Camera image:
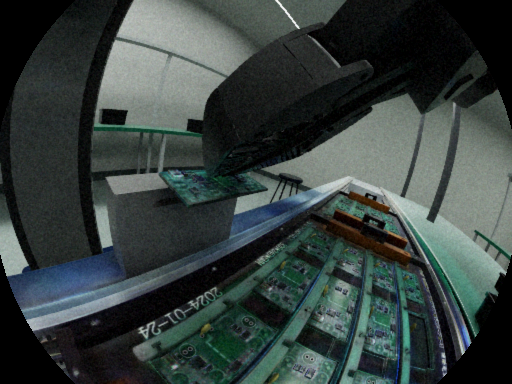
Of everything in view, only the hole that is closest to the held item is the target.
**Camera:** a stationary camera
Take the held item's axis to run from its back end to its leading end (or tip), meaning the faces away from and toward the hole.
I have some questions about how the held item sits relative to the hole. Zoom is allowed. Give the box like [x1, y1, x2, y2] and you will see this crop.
[110, 80, 300, 270]
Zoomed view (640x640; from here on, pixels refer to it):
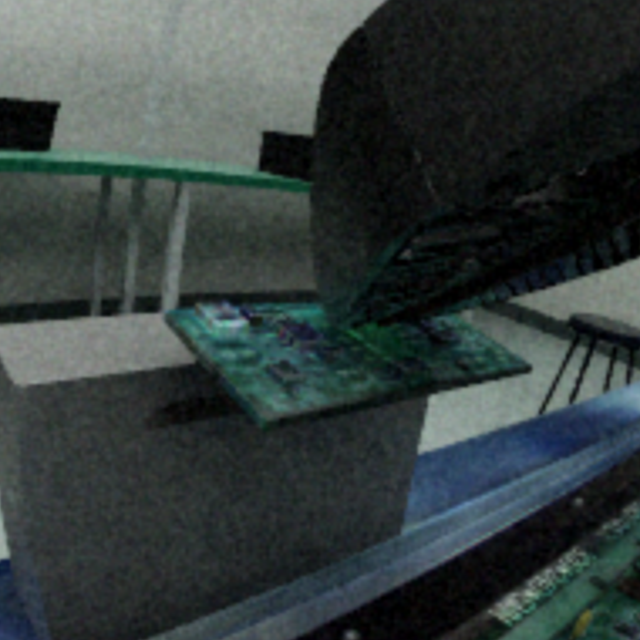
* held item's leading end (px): [318, 301]
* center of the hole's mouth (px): [294, 392]
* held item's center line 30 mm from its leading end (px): [424, 380]
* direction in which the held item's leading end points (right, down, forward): [-0.75, -0.51, 0.43]
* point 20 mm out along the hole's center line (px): [359, 432]
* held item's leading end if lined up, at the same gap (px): [300, 395]
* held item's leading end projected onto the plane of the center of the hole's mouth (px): [312, 298]
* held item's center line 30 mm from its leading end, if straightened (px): [432, 352]
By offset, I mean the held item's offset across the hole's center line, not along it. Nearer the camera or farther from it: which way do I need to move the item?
Farther from it.
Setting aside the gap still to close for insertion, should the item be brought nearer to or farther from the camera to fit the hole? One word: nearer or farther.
farther
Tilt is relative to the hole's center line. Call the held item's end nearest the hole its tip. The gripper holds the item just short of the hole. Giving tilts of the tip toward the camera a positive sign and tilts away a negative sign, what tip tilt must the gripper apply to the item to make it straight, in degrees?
-5°
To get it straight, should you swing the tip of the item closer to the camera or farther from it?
farther
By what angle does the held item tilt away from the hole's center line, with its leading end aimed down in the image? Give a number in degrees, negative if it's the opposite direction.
-9
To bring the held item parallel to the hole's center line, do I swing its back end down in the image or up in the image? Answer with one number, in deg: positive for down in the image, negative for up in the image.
-9
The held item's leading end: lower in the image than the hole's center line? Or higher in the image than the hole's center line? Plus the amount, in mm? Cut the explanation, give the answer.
higher, 18 mm
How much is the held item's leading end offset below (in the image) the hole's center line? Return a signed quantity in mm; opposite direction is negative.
-18
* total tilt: 10°
